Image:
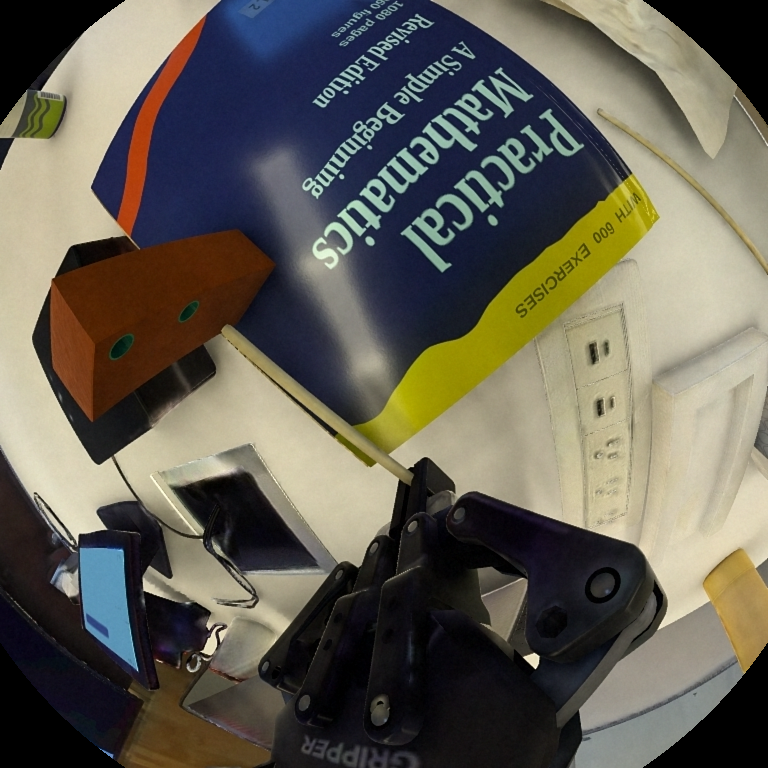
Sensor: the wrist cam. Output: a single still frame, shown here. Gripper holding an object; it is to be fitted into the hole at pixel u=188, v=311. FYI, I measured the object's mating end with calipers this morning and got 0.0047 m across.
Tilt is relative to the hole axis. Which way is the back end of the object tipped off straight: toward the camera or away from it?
The back end is tipped away from the camera.

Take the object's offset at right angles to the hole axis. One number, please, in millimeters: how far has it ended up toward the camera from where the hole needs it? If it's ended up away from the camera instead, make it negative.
-19.9 mm

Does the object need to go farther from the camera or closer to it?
Closer to the camera, by 19.9 mm.

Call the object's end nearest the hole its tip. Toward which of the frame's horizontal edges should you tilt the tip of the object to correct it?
Toward the top edge

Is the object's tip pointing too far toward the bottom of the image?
Yes

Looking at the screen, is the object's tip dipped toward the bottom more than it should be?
Yes
